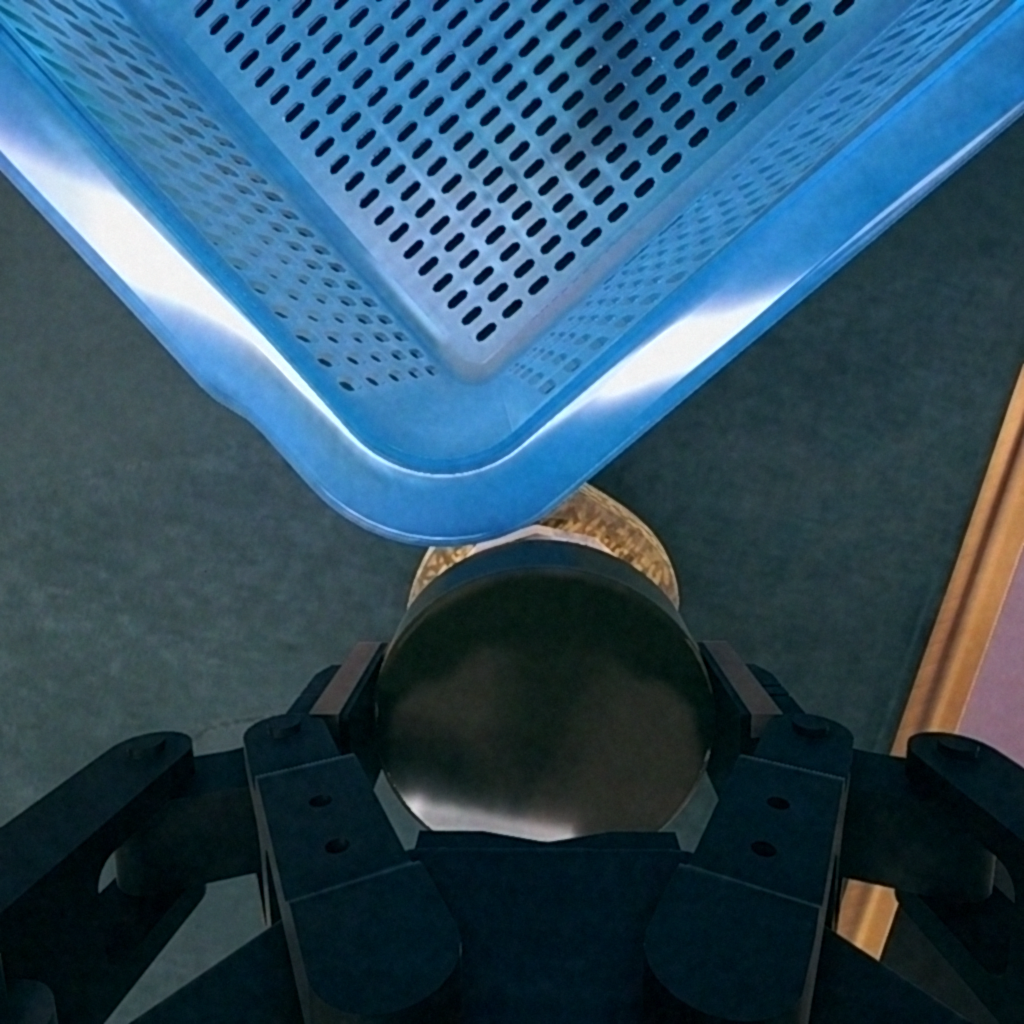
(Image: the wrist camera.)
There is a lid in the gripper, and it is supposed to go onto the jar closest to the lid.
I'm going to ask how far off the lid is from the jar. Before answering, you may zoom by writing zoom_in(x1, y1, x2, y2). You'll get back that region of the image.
zoom_in(280, 460, 740, 920)
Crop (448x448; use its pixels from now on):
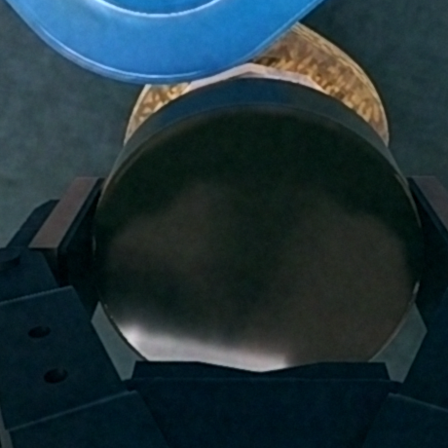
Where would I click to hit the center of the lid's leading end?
x=254, y=217
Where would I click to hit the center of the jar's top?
x=255, y=191
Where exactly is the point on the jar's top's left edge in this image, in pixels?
x=136, y=192
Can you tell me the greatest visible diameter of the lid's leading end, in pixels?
299
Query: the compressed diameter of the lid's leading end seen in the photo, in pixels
266
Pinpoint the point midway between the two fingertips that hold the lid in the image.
x=254, y=220
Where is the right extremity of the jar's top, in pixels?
x=376, y=189
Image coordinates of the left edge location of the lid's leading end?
x=106, y=219
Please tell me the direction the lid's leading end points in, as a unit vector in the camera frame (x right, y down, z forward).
[0.03, -0.28, 0.96]
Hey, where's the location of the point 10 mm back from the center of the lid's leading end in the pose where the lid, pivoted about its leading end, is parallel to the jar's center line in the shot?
x=254, y=235
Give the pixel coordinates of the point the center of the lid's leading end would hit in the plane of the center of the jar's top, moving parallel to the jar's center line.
x=254, y=193
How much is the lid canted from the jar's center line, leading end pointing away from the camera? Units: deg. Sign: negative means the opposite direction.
-9
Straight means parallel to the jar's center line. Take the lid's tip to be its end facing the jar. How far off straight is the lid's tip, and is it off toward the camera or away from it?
9°, toward the camera
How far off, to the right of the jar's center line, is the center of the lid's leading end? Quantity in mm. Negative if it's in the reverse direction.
-0.3
